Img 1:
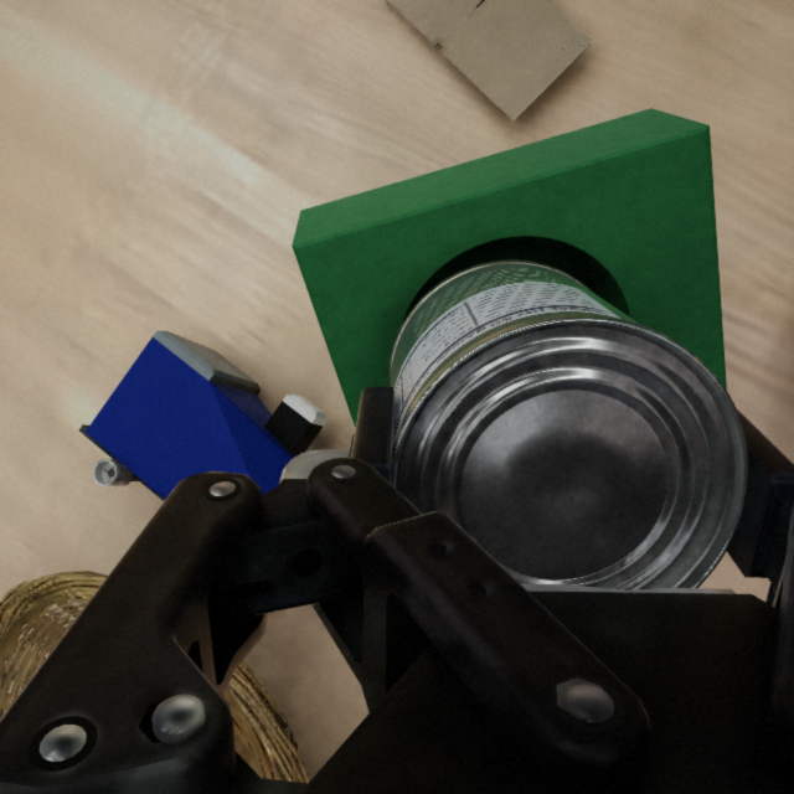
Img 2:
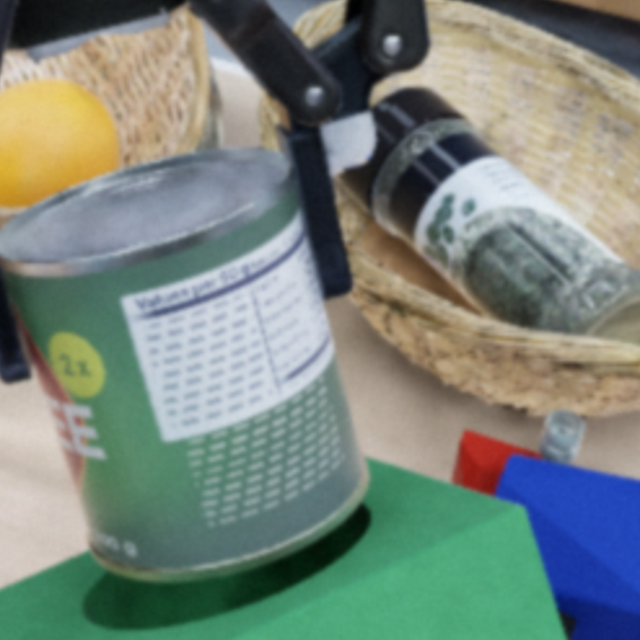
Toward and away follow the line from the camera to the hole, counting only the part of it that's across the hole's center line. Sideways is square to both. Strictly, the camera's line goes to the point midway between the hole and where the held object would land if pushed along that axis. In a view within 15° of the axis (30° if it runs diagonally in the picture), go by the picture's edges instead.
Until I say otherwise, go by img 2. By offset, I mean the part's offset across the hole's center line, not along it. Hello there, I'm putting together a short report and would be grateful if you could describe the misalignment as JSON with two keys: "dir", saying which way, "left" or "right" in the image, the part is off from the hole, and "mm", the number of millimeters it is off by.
{"dir": "right", "mm": 4.6}
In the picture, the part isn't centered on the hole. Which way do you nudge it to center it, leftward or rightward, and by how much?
Leftward, 4.6 mm
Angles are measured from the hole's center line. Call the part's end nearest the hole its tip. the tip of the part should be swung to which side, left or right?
right
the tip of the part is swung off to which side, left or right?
left
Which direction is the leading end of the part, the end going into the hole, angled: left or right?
left
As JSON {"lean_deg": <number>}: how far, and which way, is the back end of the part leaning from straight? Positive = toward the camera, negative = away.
{"lean_deg": 9}
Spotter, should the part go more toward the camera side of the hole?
Yes
